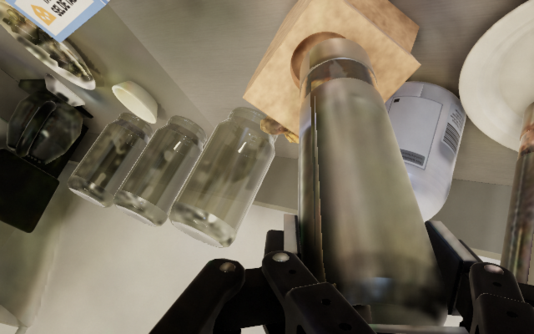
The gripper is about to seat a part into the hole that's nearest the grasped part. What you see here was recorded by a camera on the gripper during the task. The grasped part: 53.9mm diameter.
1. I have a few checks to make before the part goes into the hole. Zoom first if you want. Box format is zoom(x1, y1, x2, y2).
zoom(170, 0, 490, 320)
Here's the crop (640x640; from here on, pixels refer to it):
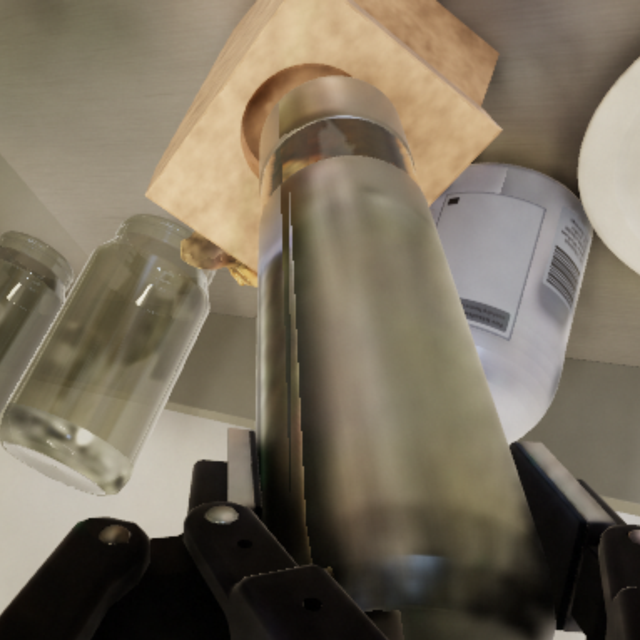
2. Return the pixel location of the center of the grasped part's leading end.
(329, 143)
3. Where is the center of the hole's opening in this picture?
(307, 133)
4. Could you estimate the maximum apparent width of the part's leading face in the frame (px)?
144 px
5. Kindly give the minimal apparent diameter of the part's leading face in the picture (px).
127 px
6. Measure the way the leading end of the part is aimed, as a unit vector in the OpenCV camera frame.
[0.08, -0.64, 0.77]
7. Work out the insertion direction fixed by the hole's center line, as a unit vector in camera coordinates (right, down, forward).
[0.09, -0.52, 0.85]
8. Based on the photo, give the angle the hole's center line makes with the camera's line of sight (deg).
16.6°
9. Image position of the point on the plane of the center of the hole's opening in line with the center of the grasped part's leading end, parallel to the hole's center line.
(325, 123)
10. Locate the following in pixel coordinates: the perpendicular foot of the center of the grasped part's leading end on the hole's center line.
(310, 154)
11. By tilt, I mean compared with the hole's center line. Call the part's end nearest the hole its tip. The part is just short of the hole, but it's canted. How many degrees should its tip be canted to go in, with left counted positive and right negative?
+1.5°
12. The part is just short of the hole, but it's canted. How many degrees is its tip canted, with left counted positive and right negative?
-1.5°
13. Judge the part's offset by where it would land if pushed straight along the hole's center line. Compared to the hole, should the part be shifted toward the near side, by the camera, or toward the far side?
Toward the far side, 2 mm.
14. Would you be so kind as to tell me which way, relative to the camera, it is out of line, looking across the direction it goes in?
Toward the camera
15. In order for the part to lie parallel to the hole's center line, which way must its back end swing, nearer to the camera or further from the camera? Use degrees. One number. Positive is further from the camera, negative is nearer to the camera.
-8.1
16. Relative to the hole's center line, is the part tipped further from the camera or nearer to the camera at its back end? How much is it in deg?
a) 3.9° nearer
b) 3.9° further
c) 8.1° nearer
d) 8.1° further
d
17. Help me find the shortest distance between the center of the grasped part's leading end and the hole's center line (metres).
0.008 m
